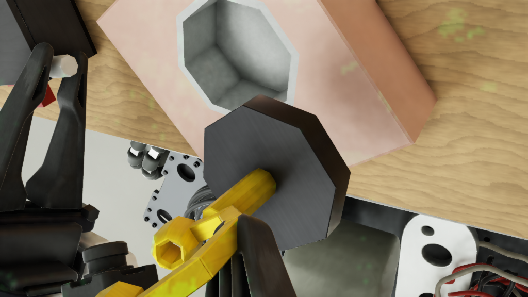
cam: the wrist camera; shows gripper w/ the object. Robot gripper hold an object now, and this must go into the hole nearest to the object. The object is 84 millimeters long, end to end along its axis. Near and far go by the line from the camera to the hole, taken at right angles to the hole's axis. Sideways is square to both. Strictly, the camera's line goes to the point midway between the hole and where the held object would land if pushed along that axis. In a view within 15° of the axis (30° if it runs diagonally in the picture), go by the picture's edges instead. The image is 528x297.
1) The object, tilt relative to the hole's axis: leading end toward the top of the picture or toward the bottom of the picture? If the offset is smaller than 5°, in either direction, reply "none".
down

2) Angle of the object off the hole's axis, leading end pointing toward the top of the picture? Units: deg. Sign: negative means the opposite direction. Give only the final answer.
-7.1

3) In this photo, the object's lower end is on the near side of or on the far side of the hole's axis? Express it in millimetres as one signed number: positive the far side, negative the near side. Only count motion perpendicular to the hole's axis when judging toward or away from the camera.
-18

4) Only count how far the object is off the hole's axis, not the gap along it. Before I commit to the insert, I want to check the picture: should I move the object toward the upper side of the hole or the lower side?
Move it toward the upper side in the picture.

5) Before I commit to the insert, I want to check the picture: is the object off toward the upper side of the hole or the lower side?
It's off toward the lower side in the picture.

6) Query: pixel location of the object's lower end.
(280, 167)

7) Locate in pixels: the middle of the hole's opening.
(234, 60)

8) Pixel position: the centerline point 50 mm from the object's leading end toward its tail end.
(173, 258)

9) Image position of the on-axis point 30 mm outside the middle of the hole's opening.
(189, 96)

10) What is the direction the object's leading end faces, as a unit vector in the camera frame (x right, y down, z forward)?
[0.55, -0.42, 0.72]

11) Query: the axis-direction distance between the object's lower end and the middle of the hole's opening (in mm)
40 mm

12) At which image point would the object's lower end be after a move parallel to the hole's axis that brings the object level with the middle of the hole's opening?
(329, 107)
